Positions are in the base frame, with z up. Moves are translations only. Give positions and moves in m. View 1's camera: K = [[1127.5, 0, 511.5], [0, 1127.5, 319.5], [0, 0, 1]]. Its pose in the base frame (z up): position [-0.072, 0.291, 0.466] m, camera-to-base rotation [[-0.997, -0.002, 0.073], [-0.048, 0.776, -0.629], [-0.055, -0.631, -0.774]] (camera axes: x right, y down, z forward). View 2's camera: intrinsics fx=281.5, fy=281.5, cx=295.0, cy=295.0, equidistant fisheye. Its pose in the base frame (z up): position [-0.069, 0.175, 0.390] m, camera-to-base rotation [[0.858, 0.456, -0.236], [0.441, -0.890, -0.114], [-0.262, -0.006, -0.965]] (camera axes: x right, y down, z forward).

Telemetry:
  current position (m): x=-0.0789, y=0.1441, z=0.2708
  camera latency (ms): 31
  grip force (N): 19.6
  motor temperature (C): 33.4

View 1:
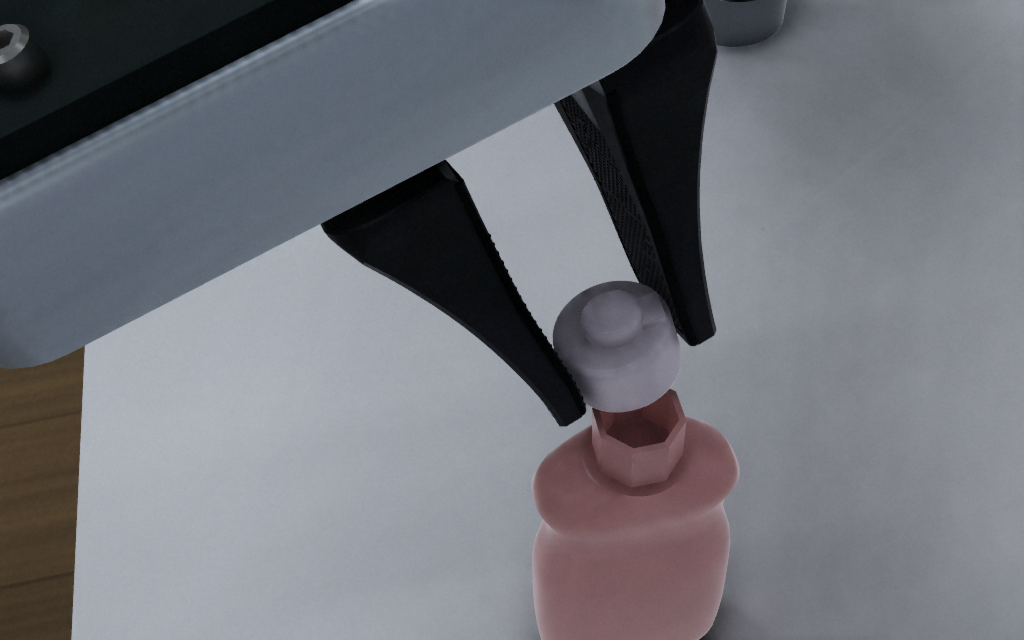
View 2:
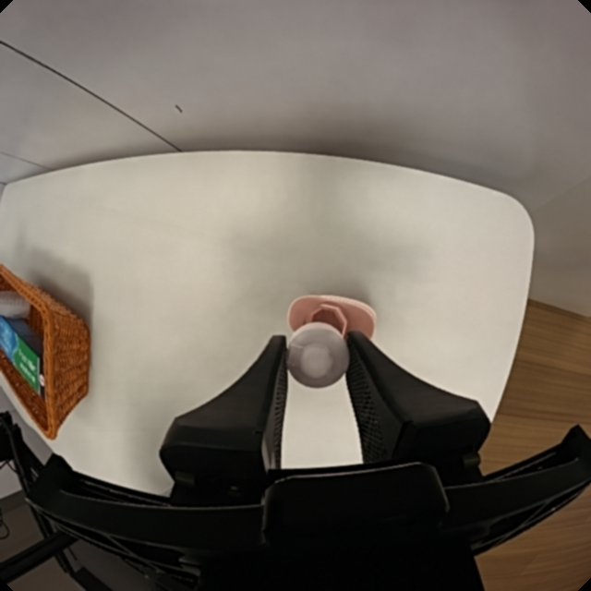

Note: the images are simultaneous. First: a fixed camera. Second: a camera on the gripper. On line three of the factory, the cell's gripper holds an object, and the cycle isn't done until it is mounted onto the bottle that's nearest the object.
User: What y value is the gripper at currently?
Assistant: 0.1441 m
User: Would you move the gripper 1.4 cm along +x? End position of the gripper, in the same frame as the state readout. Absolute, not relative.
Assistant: x=-0.0649, y=0.1441, z=0.2708
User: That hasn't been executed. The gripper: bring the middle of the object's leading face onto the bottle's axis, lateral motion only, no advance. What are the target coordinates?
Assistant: x=-0.0818, y=0.1537, z=0.2708
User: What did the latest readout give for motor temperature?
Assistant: 33.4 C
